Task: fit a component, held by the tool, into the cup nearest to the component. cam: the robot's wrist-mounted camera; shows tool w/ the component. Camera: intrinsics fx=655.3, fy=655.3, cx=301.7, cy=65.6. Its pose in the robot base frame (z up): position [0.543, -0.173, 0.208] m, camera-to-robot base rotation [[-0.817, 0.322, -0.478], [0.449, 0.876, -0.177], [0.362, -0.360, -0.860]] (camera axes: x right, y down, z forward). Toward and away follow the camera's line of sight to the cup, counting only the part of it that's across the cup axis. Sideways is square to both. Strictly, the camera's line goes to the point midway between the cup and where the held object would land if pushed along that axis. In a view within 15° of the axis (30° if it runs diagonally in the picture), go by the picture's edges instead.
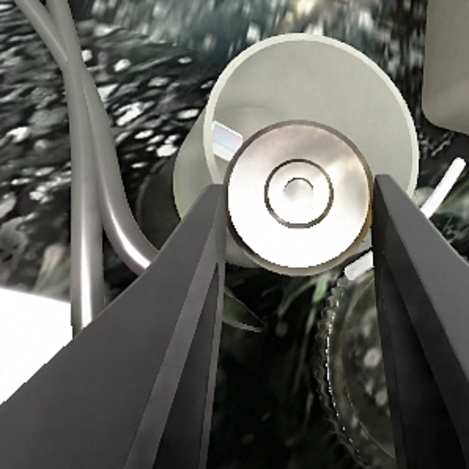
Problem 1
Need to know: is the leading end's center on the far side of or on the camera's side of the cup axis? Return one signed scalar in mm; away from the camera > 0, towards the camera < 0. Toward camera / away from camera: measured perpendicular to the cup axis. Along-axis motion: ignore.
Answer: -24

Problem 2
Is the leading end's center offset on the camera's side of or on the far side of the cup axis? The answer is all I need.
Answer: camera's side

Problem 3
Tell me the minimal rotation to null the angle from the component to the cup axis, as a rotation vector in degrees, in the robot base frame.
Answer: [-7, -19, 0]

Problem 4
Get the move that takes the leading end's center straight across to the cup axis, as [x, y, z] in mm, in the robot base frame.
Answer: [-22.9, -11.1, 0.0]

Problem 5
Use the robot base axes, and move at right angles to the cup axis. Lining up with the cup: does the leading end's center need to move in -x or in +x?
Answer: -x

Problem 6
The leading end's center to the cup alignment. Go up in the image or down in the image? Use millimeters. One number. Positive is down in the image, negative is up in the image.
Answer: -9

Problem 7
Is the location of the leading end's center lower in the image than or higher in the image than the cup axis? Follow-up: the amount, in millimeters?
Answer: 9 mm lower

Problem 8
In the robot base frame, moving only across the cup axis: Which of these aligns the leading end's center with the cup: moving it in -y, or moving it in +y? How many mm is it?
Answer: 11 mm -y

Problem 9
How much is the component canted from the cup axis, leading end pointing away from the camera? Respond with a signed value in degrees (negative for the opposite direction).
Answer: +18

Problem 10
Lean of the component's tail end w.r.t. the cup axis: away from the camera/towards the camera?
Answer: towards

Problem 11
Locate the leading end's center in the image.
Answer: (298, 197)

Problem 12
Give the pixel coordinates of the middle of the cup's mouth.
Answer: (317, 139)

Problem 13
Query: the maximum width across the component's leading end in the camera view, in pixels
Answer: 152

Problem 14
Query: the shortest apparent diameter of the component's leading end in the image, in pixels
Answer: 149

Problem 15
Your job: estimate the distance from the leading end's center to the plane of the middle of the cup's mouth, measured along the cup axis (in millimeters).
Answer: 25

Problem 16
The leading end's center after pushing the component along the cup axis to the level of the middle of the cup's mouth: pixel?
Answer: (261, 217)

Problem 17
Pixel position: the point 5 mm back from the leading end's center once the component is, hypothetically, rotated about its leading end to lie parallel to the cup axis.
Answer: (307, 192)
